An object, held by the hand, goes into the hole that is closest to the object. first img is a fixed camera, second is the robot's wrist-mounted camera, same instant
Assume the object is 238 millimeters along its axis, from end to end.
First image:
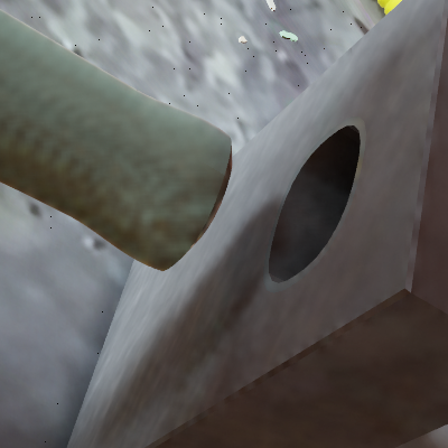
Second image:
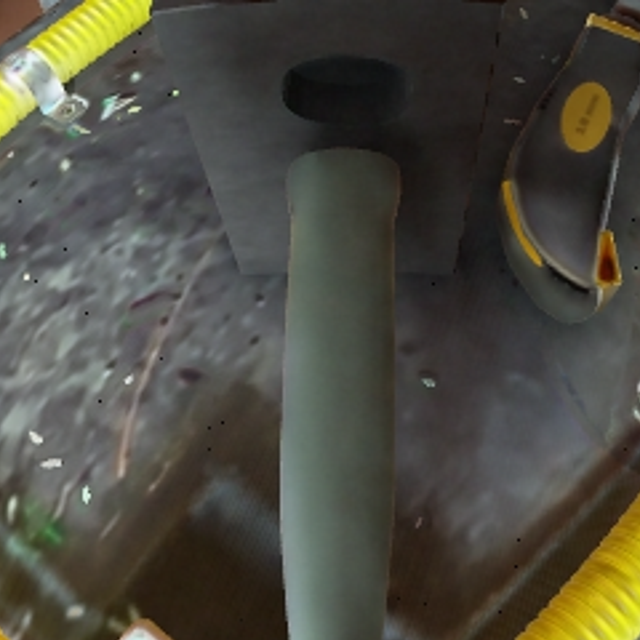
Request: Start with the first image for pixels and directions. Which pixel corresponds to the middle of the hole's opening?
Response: (313, 202)

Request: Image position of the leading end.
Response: (202, 207)

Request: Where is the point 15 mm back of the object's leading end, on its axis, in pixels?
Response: (119, 161)

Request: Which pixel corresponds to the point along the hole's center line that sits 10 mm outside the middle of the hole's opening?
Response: (261, 170)

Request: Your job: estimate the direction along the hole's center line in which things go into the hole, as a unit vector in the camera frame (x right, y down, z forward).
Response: [0.76, 0.46, 0.47]

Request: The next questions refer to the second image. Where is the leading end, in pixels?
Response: (345, 170)

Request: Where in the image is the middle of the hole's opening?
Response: (346, 92)

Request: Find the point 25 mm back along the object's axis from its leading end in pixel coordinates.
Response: (341, 255)

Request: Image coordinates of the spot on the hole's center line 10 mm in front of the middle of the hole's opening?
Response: (344, 121)

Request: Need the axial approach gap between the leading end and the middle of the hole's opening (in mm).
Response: 11.7

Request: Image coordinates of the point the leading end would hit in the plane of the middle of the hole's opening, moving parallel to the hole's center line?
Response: (346, 135)

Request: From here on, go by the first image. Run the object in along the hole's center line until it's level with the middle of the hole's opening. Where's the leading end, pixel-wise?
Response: (261, 240)

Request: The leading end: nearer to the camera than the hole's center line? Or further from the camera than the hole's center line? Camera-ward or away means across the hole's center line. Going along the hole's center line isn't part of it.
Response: further

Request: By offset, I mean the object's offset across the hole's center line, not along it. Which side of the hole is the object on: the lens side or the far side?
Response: the far side

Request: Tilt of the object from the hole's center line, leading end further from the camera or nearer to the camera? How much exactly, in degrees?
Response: 0 deg

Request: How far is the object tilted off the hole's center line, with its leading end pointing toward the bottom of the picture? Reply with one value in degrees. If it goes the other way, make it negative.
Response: 0

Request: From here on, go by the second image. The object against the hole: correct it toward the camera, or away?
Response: toward the camera

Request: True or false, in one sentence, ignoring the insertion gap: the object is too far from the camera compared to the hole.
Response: True, it is too far from the camera.
